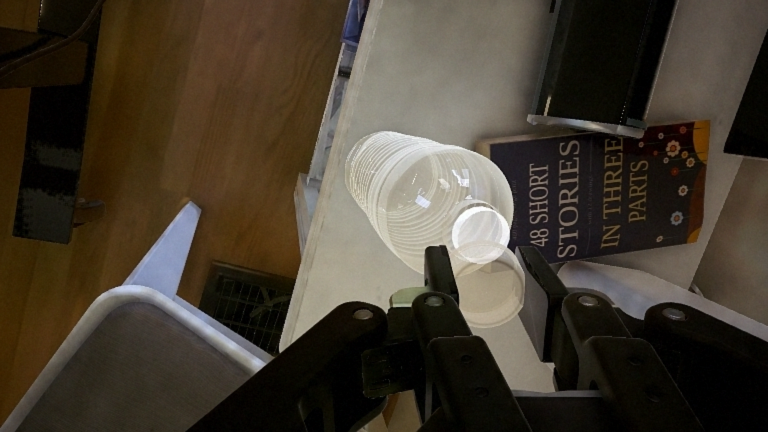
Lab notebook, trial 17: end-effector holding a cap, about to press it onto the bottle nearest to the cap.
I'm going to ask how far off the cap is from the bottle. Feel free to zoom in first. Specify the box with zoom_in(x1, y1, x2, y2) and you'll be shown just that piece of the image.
zoom_in(370, 170, 560, 360)
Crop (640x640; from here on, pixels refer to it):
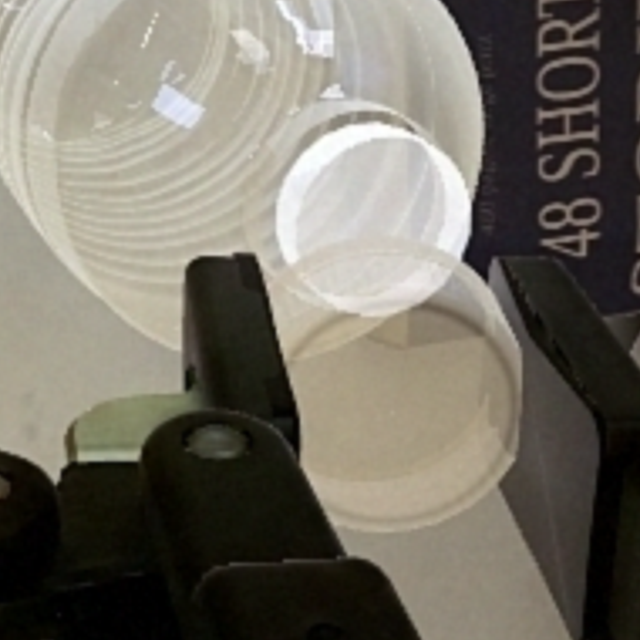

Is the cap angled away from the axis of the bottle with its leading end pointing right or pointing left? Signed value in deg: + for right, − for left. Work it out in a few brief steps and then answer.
Leading end at [371, 362]
10 mm back along its center line: [390, 407]
If it were straight, that would be at [412, 398]
The difference has a component of 20.9 px left
At about 9.82 px/mm, that's 20.9 / 9.82 = 2.1 mm
Its rear end leans asin(2.1 / 10) = 12° that way, so its leading end points right
Answer: 12

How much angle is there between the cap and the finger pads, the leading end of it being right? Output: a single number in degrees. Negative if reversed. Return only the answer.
0

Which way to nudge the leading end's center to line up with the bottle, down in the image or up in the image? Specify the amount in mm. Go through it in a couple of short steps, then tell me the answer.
Leading end at [371, 362], bottle at [384, 227]
Gap along the axis ≈ 23.0 mm
Pushed straight on, it lands at [293, 292]
Its miss has a component of 59.2 px down in the image
Scale that way ≈ 8.31 px/mm
Offset = 59.2 / 8.31 = 7.1 mm
Answer: 7.1 mm up

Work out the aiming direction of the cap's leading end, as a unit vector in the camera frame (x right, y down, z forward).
[0.01, -0.32, 0.95]

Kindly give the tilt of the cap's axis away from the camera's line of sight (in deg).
28

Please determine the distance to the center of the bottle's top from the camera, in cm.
19.0 cm

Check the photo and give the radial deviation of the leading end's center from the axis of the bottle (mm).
12.9

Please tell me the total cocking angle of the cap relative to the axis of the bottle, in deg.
13
